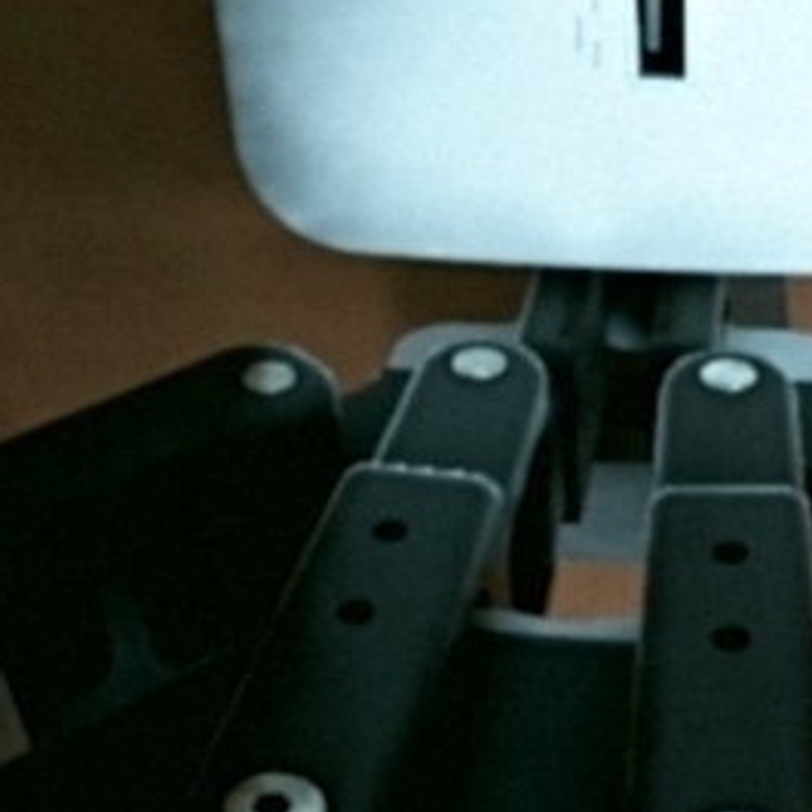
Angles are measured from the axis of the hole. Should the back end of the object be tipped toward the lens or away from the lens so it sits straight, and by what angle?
Away from the lens, 4°
